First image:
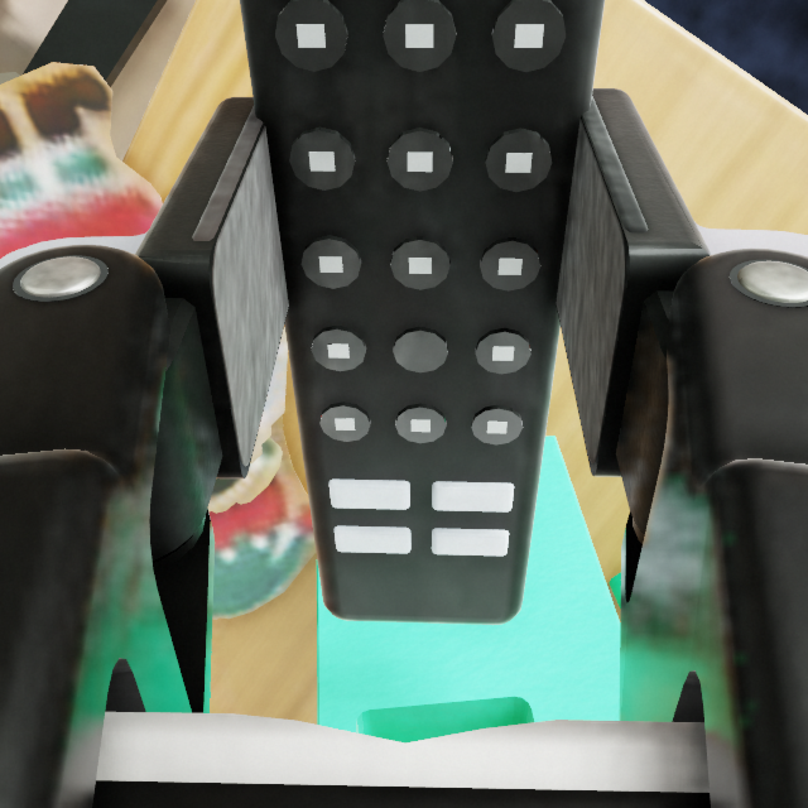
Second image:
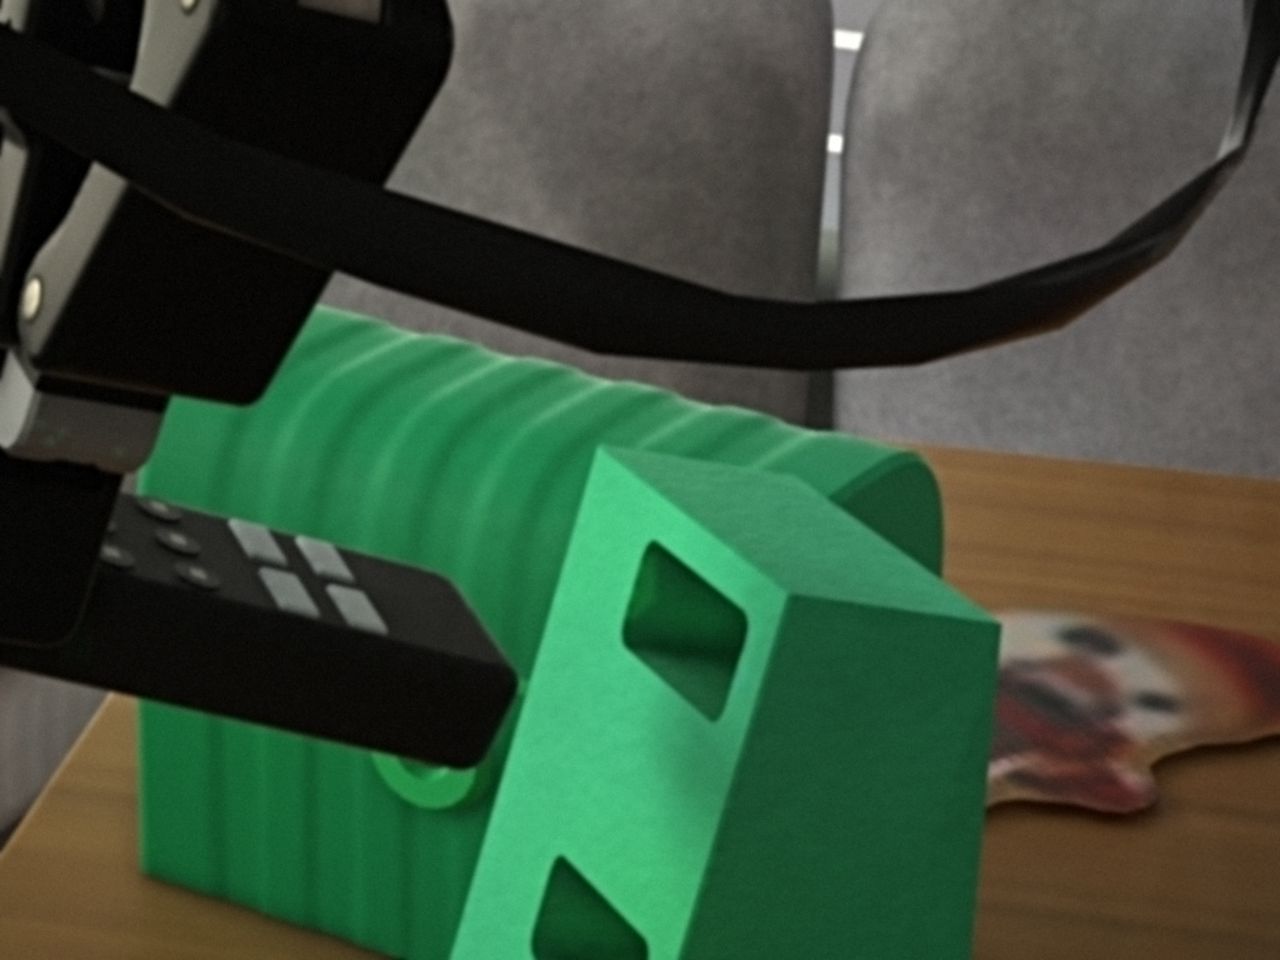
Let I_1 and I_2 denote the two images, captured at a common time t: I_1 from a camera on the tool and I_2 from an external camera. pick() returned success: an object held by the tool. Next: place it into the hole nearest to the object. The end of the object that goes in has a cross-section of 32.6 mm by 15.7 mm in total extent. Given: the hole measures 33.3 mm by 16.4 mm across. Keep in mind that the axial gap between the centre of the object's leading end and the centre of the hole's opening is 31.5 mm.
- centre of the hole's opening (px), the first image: [447, 742]
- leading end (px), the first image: [422, 589]
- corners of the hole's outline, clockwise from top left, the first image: [354, 711], [528, 695], [546, 776], [358, 794]
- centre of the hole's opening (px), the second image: [682, 629]
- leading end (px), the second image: [472, 675]
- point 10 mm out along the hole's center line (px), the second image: [620, 620]
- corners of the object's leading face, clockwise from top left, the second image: [458, 577], [532, 681], [487, 777], [415, 669]
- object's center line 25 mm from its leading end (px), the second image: [309, 635]
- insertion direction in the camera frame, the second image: [0.87, 0.14, 0.48]
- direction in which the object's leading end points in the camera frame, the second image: [0.84, 0.23, 0.50]
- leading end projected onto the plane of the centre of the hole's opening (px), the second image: [673, 700]
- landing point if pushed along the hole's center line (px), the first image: [425, 698]
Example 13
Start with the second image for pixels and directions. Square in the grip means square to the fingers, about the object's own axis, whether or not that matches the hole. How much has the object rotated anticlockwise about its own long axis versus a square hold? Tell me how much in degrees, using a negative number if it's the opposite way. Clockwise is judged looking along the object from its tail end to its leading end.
-1
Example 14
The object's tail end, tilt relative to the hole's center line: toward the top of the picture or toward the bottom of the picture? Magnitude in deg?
6° up
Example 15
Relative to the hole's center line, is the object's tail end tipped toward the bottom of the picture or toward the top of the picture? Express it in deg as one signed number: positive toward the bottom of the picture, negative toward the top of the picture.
-6
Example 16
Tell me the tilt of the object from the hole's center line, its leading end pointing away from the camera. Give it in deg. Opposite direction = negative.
1
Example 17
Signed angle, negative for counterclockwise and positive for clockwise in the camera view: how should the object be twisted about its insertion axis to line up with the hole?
-7°
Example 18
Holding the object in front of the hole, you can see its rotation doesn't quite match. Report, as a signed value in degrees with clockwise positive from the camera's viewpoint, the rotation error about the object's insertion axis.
+7 degrees
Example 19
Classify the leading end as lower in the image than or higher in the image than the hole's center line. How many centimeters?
1.00 cm lower
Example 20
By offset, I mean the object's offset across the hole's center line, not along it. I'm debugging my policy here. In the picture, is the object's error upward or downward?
Downward
